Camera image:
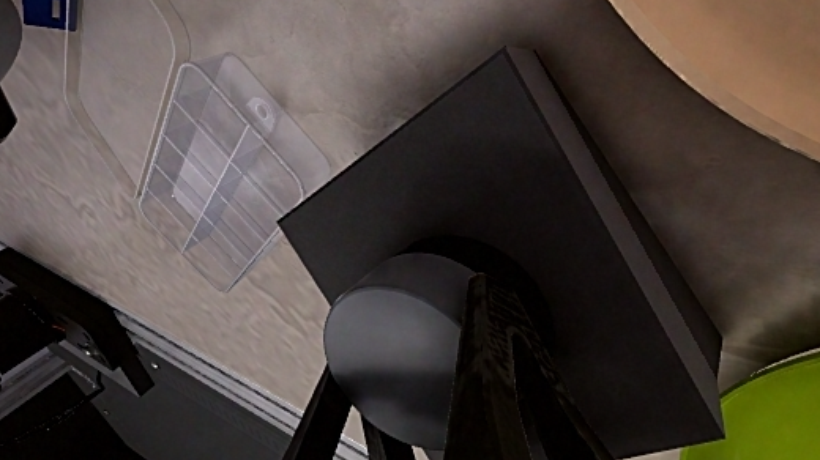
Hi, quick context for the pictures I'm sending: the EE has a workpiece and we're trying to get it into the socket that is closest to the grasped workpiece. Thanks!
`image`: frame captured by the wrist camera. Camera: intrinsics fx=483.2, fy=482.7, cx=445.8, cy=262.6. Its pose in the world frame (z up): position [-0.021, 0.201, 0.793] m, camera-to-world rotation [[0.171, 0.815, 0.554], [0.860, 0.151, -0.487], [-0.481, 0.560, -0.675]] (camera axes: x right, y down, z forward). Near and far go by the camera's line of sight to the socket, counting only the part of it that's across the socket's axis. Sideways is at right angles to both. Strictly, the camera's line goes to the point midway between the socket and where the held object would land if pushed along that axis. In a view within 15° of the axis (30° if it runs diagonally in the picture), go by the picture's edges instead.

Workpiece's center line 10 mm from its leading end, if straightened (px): (419,352)
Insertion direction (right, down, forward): [0.40, -0.34, 0.85]
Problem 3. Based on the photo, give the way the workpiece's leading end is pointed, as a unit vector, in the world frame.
[0.18, -0.09, -0.98]
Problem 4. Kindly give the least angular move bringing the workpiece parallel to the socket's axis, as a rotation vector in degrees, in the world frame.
[-2, -5, 0]
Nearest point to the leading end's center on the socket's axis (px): (446,340)
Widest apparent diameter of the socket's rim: 194 px
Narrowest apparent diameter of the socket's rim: 157 px
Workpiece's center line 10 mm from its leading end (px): (418,355)
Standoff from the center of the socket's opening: 8.2 mm
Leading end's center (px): (435,334)
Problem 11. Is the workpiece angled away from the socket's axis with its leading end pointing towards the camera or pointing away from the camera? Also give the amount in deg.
5 deg towards
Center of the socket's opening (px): (458,327)
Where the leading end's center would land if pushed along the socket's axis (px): (447,321)
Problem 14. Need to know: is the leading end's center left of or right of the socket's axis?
Left
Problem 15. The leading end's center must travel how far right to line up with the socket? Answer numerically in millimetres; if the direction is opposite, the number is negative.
3.4
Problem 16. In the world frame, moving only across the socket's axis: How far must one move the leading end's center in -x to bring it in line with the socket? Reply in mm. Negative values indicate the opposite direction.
-1.3
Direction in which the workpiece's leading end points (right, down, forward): [0.42, -0.42, 0.81]
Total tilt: 5 deg
